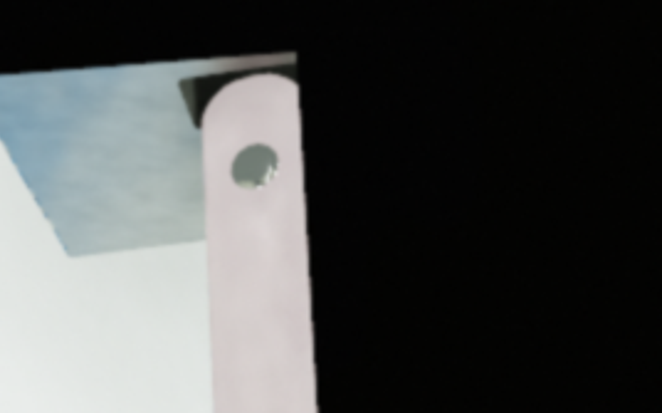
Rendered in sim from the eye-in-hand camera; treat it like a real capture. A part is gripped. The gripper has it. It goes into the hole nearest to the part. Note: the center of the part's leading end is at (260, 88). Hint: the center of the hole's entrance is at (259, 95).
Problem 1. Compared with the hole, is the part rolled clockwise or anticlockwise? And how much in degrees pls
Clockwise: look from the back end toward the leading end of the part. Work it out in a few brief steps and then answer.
Across its leading end, its midline runs from (224, 97) to (297, 80)
Matched to the hole, that would run from (222, 93) to (298, 84)
So it's rolled about 12° anticlockwise
Answer: 12 degrees anticlockwise

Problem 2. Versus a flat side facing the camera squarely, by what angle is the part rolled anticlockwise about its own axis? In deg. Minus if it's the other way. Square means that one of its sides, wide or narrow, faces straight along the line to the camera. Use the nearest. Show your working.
Across its leading end, its midline runs from (224, 97) to (297, 80)
Square to the camera, that would run from (221, 91) to (299, 86)
So it's rolled about 19° anticlockwise
Answer: +19

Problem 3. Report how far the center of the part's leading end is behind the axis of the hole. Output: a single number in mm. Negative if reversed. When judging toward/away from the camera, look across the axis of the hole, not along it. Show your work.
Leading end at (260, 88), hole at (259, 95)
Gap along the axis ≈ 0.3 mm
Pushed straight in, it lands at (260, 86)
Its miss has a component of 9.0 px toward the viewer
Scale that way ≈ 4.5 px/mm
Offset = 9.0 / 4.5 = 2.0 mm
Answer: -2.0
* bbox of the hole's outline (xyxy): [175, 58, 338, 131]
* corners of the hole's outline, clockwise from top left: (175, 79), (326, 58), (338, 111), (196, 131)
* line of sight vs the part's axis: 59 degrees
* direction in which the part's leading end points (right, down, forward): [-0.06, -0.86, 0.51]
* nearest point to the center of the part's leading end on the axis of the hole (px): (259, 98)
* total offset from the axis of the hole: 2.0 mm
